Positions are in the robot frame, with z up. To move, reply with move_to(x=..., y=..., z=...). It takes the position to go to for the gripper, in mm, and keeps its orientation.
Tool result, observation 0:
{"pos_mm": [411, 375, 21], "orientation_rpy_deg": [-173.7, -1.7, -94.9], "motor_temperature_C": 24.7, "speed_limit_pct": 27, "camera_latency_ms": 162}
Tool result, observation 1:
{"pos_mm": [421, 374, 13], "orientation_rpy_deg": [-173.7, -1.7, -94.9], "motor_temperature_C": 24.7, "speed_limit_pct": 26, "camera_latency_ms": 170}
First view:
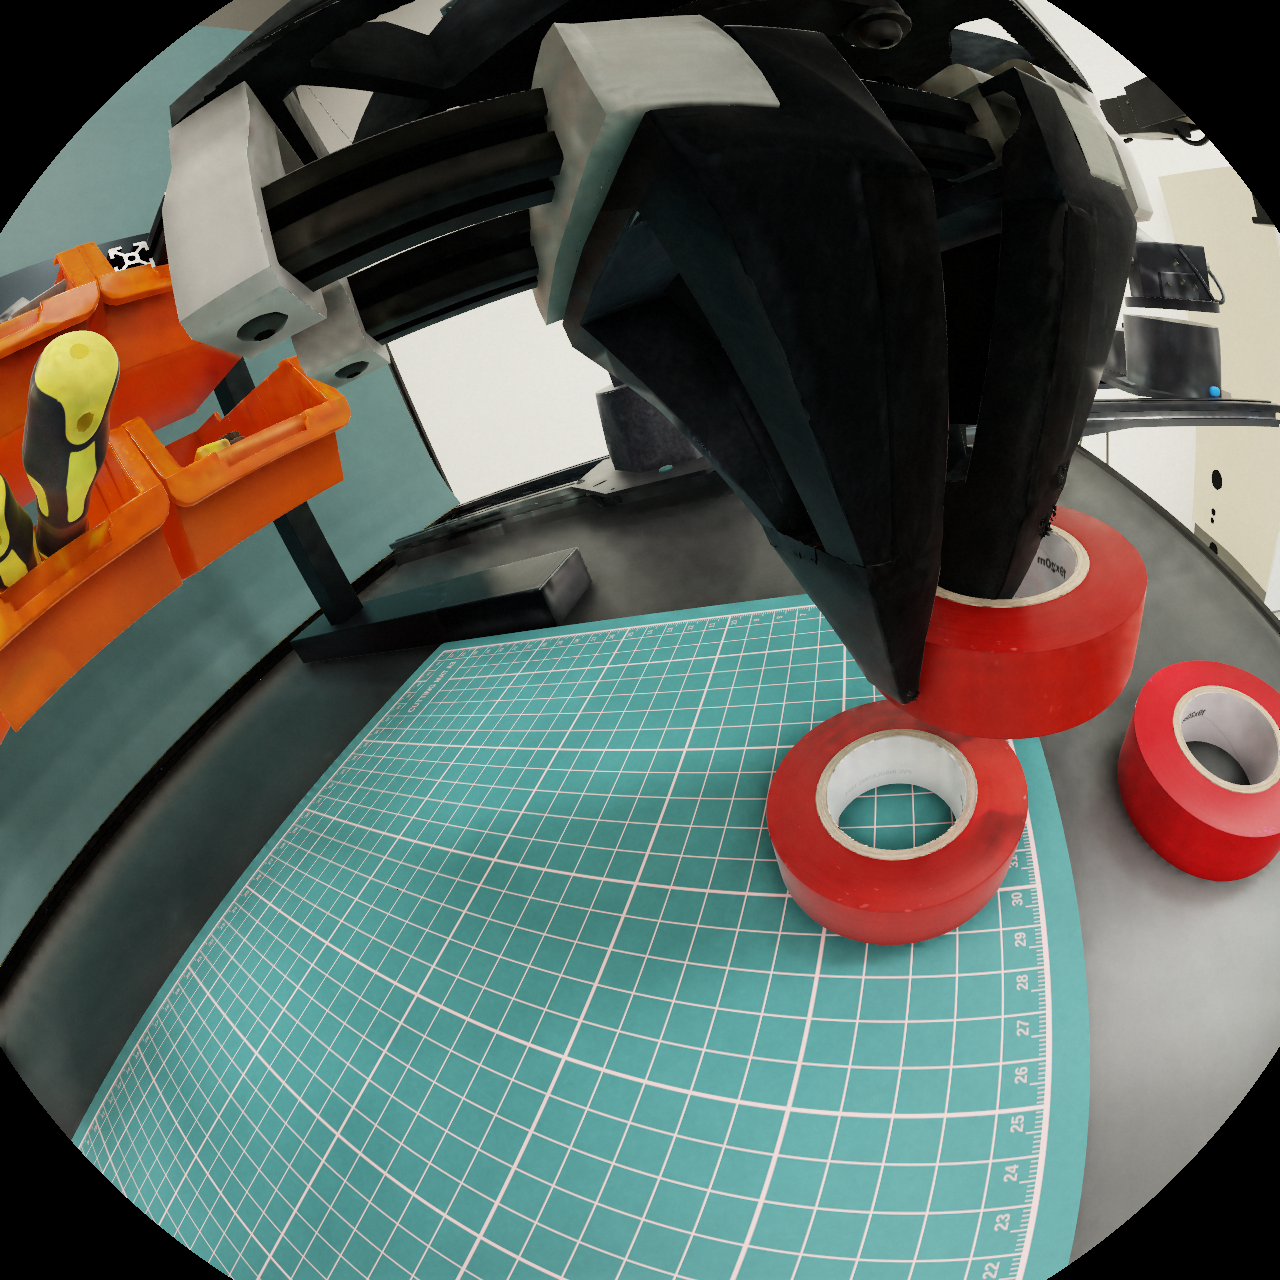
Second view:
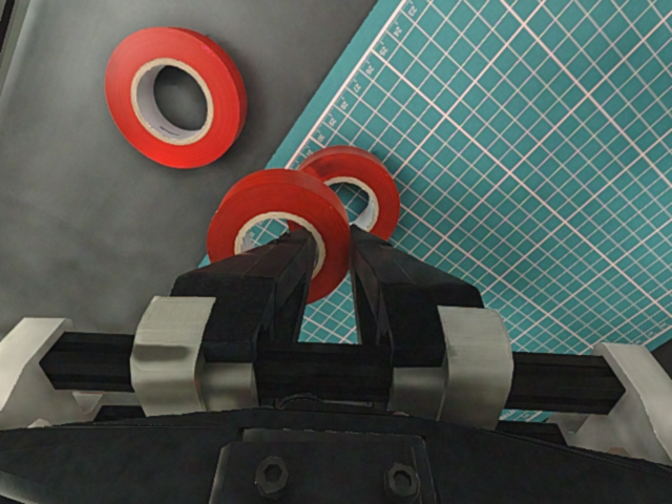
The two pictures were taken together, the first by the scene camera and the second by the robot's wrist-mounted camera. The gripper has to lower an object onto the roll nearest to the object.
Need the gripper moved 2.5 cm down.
move_to(x=421, y=374, z=-12)
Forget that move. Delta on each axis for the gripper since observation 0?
[10, -1, -8]
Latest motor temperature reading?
24.7 C
